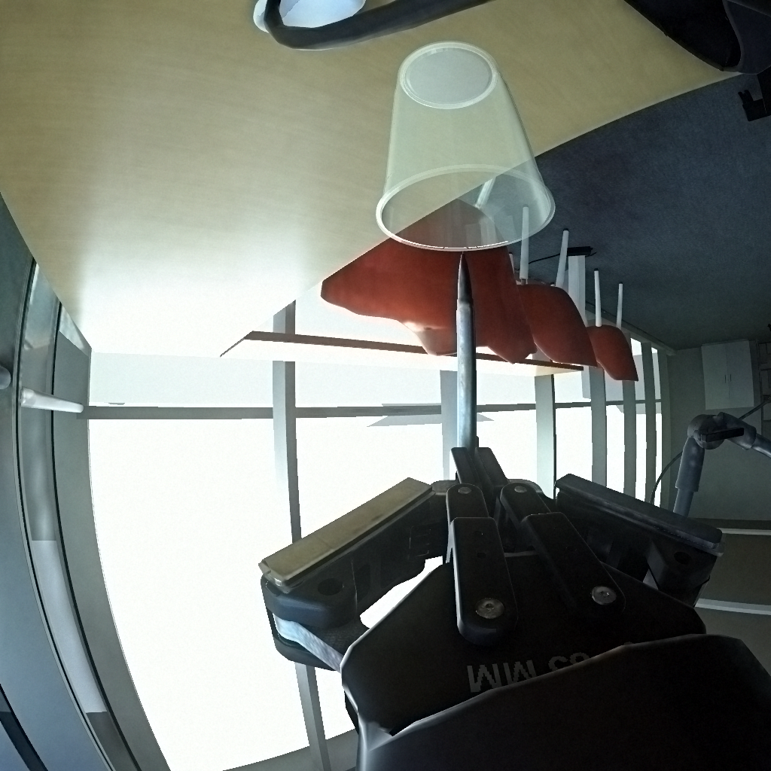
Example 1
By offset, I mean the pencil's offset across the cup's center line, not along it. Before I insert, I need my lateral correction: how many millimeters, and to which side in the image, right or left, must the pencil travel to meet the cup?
3.7 mm, right
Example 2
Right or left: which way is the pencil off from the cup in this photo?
It's off to the left.
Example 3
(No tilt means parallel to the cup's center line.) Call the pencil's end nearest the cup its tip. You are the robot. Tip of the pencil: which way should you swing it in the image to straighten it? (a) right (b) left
b
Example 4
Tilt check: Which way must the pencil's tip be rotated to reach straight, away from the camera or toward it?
The tip must be rotated 2.3° toward the camera.
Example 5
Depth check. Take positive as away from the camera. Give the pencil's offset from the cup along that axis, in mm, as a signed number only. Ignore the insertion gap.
-6.2
